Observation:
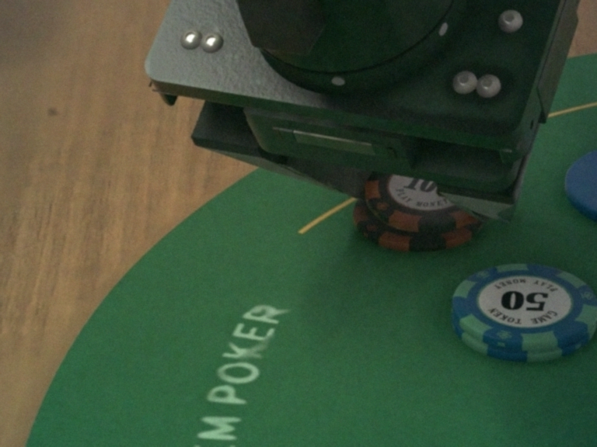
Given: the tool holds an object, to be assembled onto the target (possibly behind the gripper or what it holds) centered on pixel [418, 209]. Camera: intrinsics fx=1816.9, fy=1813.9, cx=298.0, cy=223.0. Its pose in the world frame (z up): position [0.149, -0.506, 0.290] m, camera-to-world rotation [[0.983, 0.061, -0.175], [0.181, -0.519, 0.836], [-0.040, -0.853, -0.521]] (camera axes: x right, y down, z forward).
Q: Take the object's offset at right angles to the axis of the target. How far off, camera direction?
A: 1 mm too close to the camera.
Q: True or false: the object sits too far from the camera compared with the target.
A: False
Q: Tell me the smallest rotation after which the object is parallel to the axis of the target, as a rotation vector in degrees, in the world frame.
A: [-6, 2, 0]
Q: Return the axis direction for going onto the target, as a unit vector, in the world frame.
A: [0.00, 0.00, -1.00]
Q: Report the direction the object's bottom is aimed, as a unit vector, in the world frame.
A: [0.03, 0.11, -0.99]
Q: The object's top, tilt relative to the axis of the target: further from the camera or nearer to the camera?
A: Nearer
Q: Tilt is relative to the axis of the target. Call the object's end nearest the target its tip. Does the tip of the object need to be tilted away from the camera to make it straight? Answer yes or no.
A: no
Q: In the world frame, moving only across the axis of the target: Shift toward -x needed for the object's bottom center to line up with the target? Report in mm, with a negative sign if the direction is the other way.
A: 4
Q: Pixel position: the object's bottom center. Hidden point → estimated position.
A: [431, 192]
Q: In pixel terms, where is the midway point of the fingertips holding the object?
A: [434, 191]
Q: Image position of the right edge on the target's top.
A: [485, 208]
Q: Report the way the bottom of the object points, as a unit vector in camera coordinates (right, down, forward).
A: [0.09, 0.79, 0.60]
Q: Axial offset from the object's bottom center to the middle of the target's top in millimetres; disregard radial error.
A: 7 mm
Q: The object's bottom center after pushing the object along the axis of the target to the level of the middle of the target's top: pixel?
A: [431, 211]
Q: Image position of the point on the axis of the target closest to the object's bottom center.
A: [418, 190]
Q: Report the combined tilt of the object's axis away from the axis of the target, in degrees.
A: 6.6 degrees
